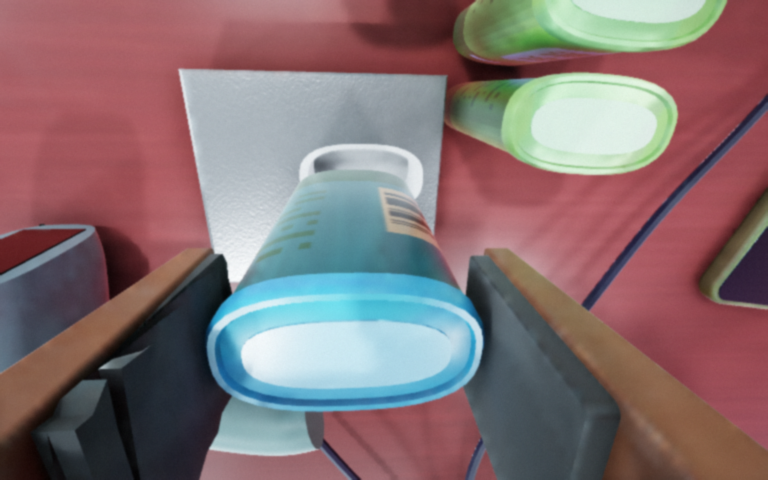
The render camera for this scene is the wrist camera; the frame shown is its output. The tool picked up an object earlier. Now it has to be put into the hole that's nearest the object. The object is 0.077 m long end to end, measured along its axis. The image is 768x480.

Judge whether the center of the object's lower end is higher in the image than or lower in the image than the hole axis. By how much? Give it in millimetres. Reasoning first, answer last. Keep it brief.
Leading end at (353, 200), hole at (362, 178)
Gap along the axis ≈ 16.7 mm
Pushed straight in, it lands at (354, 187)
Its miss has a component of 8.4 px down in the image
Scale that way ≈ 2.58 px/mm
Offset = 8.4 / 2.58 = 3.3 mm
So: lower, 3.3 mm
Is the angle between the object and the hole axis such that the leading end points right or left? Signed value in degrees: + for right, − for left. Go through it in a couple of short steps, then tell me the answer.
Leading end at (353, 200)
50 mm back along its center line: (351, 269)
If it were straight, that would be at (350, 270)
The difference has a component of 1.2 px right
At about 4.73 px/mm, that's 1.2 / 4.73 = 0.3 mm
Its back end leans asin(0.3 / 50) = 0° that way
So: 0
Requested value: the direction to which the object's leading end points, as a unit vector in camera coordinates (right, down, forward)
[-0.07, -0.39, 0.92]
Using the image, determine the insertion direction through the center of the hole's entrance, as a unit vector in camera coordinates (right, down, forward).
[-0.06, -0.40, 0.92]
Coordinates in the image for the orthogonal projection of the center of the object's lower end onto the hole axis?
(362, 190)
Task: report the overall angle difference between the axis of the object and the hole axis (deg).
0°
